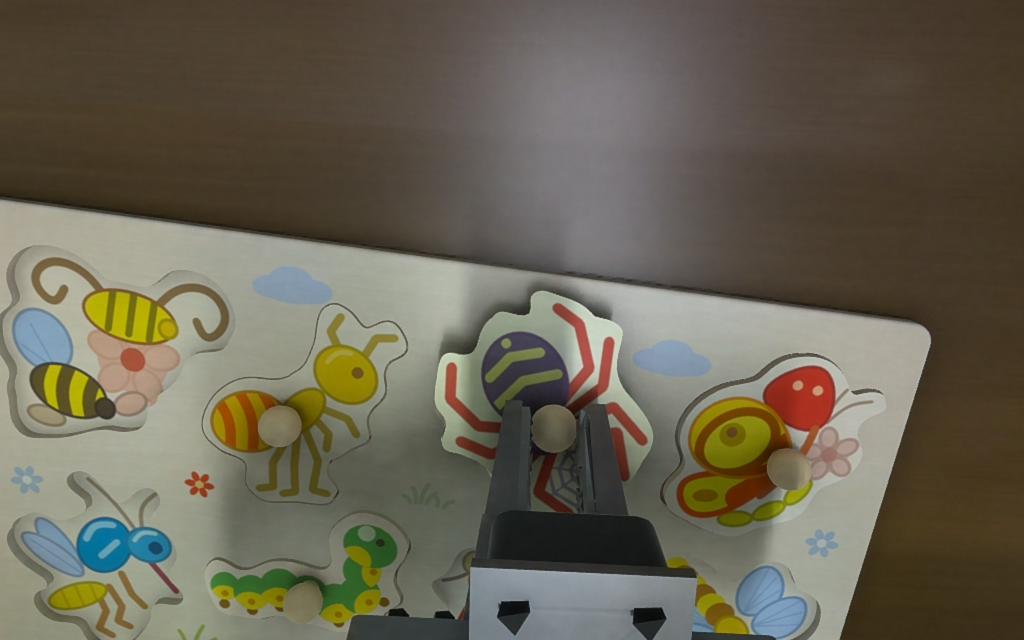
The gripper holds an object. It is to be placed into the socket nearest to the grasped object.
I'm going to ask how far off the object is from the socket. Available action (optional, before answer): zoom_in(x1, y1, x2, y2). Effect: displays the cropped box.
zoom_in(280, 110, 810, 640)
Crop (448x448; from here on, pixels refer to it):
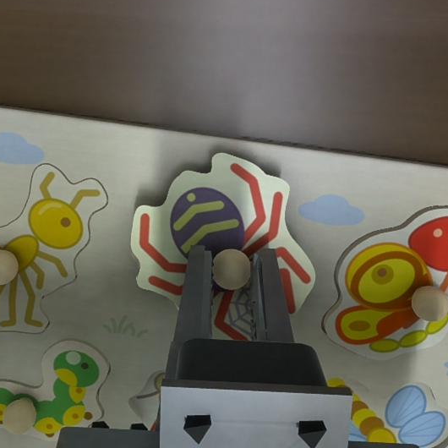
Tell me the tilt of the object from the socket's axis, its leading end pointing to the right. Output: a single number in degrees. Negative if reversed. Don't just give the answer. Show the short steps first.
Leading end at (224, 252)
10 mm back along its center line: (226, 256)
If it were straight, that would be at (225, 264)
The difference has a component of 0.7 px to the right
At about 3.17 px/mm, that's 0.7 / 3.17 = 0.2 mm
Its tail end leans asin(0.2 / 10) = 1° that way, so its leading end points to the left
Final answer: -1
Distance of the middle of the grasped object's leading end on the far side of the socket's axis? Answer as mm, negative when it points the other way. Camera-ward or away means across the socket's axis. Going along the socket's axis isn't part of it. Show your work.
Leading end at (224, 252), socket at (215, 257)
Gap along the axis ≈ 19.9 mm
Pushed straight in, it lands at (223, 231)
Its miss has a component of 26.1 px nearer to the camera
Scale that way ≈ 2.52 px/mm
Offset = 26.1 / 2.52 = 10.4 mm
Final answer: -10.4
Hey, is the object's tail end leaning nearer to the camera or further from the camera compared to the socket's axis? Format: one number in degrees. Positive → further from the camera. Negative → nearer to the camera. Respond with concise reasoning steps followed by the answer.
If it were straight, the object would be seen about 23° from end-on
It's seen about 7° from end-on
Its tail end leans 23 - 7 = 16° nearer to the camera, so its leading end points further from the camera
Final answer: -16
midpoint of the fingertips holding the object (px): (231, 267)
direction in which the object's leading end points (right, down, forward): [0.01, 0.01, 1.00]
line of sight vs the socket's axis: 23 deg
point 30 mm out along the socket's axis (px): (215, 295)
